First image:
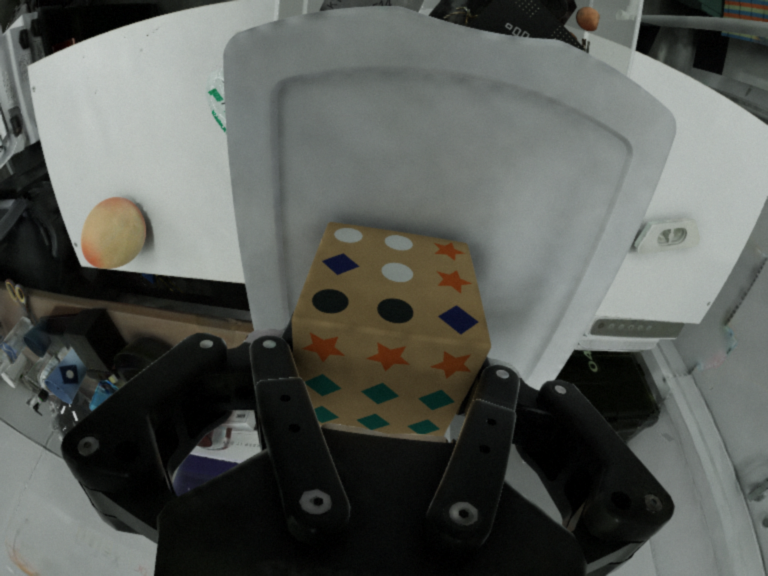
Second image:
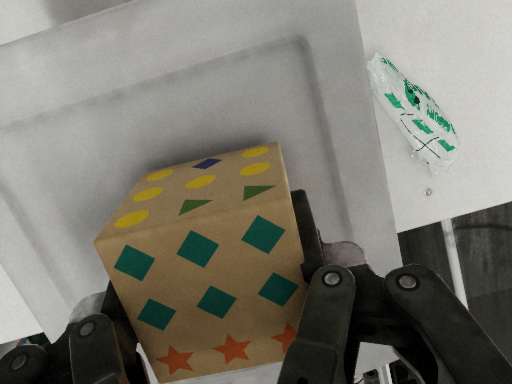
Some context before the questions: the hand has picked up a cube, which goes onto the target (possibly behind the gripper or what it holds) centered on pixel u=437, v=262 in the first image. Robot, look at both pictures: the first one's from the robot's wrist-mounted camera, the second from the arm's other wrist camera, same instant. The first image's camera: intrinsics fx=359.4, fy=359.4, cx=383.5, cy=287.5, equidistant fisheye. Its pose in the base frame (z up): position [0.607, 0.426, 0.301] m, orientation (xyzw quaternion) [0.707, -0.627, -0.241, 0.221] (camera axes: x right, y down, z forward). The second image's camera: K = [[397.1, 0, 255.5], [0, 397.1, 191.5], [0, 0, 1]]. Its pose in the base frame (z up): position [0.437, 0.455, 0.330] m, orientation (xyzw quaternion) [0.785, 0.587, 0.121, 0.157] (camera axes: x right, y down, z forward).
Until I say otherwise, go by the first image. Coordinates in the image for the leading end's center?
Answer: (388, 286)
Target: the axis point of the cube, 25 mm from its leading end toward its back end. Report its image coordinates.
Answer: (385, 325)
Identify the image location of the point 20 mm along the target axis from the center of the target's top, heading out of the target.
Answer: (440, 290)
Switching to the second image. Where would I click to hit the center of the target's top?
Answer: (197, 251)
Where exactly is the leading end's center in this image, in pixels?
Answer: (228, 217)
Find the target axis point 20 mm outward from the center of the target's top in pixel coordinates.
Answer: (191, 277)
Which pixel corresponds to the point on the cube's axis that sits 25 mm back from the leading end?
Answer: (224, 246)
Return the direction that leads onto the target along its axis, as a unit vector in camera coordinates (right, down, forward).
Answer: [-0.01, -0.39, 0.92]
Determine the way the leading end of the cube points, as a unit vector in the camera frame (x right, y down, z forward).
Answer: [0.00, -0.39, 0.92]
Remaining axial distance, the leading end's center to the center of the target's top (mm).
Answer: 2.8 mm
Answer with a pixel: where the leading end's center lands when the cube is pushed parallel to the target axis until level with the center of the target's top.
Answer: (228, 214)
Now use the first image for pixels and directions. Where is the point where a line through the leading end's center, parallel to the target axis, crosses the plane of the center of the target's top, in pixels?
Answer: (389, 282)
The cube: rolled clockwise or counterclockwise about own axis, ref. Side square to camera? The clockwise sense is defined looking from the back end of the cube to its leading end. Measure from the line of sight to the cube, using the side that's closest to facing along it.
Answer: Clockwise
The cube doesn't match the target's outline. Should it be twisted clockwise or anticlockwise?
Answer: anticlockwise
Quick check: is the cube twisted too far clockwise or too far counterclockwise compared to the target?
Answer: clockwise
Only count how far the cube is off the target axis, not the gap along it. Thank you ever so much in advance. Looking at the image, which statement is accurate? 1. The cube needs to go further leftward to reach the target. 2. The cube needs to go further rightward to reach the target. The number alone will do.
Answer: 2
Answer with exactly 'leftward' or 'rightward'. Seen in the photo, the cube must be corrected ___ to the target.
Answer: rightward
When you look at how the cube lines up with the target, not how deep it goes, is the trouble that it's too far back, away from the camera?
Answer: Yes
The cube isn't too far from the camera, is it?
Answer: Yes, it is.
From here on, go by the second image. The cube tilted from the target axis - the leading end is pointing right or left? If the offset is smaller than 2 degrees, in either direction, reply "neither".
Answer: neither
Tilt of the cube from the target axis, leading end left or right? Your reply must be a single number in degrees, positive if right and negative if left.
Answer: 0
